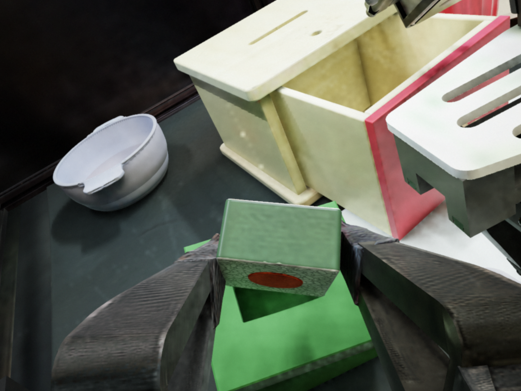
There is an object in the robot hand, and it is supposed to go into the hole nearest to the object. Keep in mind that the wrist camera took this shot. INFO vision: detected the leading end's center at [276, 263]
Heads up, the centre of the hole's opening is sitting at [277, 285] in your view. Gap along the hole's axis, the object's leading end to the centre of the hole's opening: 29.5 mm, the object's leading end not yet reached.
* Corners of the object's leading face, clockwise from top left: [233, 232], [326, 242], [323, 297], [224, 286]
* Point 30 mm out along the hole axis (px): [276, 262]
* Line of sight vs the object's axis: 15 degrees
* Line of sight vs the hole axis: 16 degrees
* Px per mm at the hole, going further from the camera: 2.2
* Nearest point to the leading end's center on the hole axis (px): [276, 263]
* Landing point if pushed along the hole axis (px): [277, 285]
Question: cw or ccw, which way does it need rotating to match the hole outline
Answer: ccw
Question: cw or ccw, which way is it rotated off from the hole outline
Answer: cw
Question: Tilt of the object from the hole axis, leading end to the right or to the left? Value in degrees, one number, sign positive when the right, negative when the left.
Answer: -1
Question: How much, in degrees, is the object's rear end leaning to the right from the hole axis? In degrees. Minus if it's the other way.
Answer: 1
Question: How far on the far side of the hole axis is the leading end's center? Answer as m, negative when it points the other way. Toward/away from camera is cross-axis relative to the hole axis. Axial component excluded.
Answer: -0.0003
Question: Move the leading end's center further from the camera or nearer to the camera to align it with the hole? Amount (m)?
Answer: 0.0003 m further
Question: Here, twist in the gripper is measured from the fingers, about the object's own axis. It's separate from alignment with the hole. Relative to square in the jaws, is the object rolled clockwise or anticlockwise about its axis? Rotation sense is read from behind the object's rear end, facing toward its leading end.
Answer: Clockwise
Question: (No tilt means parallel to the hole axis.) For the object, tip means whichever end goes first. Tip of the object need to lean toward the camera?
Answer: Yes
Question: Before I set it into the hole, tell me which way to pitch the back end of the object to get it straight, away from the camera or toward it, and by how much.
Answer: Away from the camera by 4°
